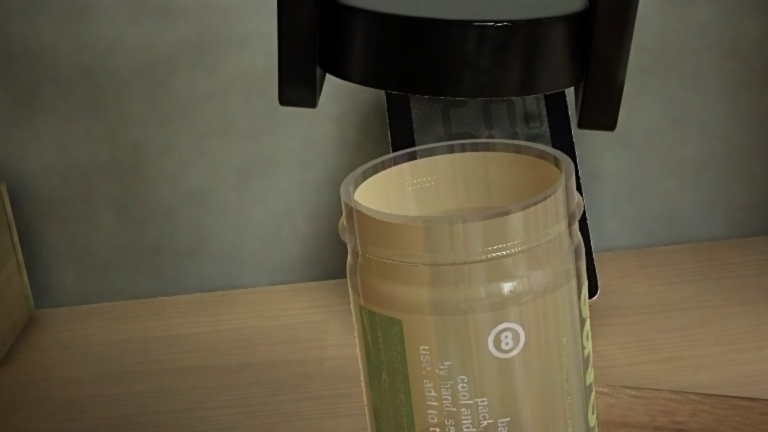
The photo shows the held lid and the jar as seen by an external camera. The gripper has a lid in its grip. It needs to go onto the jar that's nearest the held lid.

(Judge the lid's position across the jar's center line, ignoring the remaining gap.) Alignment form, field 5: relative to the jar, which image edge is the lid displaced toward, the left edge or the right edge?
Right edge
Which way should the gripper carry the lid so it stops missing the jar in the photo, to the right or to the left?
It should carry it to the left.
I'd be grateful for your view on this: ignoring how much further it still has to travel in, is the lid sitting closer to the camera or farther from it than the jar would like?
closer
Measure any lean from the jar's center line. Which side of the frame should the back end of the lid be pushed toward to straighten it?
Left
